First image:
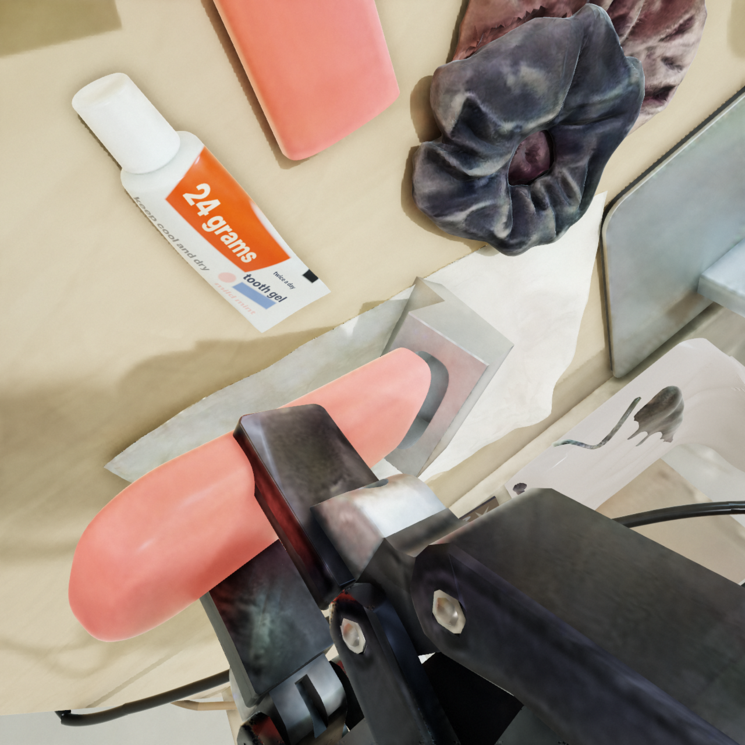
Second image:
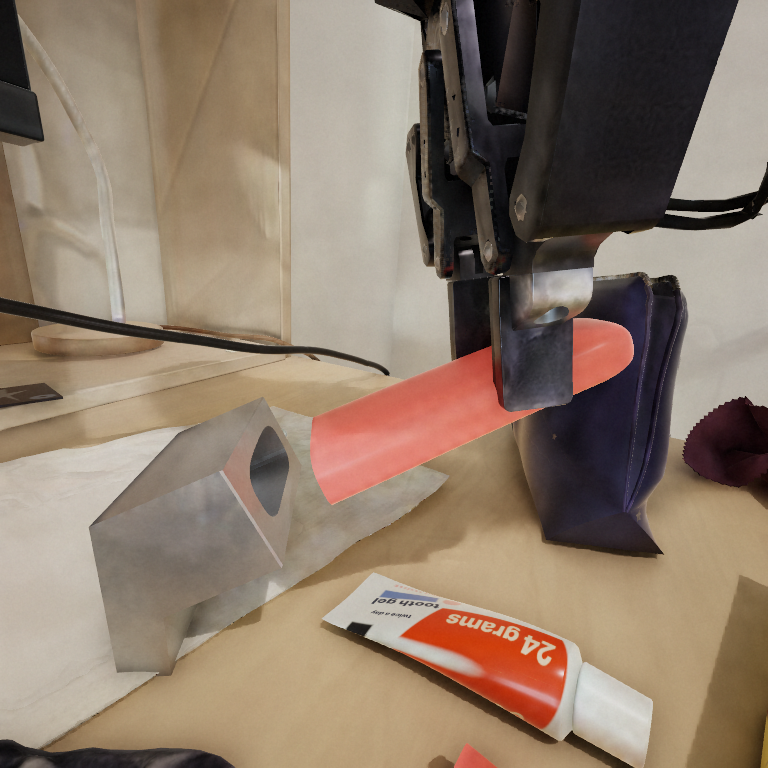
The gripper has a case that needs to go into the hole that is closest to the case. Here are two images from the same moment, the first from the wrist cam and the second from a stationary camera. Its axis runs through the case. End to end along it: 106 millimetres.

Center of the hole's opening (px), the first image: (411, 402)
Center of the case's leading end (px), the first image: (393, 403)
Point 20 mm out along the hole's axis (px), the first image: (388, 418)
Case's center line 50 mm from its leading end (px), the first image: (306, 459)
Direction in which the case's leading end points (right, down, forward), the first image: [0.49, -0.24, 0.84]
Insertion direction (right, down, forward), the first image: [0.49, -0.23, 0.84]
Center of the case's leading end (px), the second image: (321, 455)
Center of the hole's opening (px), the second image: (271, 465)
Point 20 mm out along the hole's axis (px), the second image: (322, 443)
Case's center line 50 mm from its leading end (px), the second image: (455, 397)
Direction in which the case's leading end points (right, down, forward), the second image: [-0.92, 0.40, 0.01]
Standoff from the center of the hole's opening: 19.2 mm
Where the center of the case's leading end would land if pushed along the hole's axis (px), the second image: (270, 477)
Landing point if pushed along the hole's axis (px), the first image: (415, 388)
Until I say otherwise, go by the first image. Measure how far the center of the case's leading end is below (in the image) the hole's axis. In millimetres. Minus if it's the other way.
-6.0
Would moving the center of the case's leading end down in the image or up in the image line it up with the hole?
Down
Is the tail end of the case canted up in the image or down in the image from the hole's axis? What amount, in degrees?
0 degrees
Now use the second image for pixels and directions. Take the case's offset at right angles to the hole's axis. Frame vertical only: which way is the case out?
Toward the bottom
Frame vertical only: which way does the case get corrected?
Toward the top
